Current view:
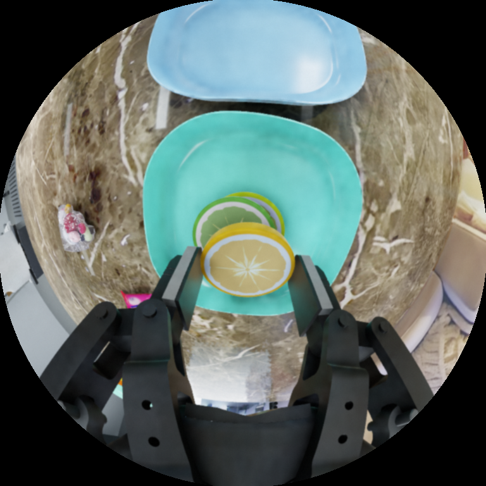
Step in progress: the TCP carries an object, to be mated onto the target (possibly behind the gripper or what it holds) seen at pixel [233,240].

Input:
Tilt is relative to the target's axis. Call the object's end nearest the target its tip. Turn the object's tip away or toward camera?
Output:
away

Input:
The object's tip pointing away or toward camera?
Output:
toward

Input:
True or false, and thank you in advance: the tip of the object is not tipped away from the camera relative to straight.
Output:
True

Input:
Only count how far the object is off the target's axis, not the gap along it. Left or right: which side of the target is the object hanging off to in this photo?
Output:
right

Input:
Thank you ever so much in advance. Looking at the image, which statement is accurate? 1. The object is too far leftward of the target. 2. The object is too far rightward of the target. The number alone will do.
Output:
2

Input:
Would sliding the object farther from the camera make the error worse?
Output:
Yes

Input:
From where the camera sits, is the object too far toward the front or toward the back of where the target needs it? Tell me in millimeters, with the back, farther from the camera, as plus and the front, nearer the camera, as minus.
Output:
+6.8 mm

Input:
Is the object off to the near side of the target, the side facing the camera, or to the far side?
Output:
far
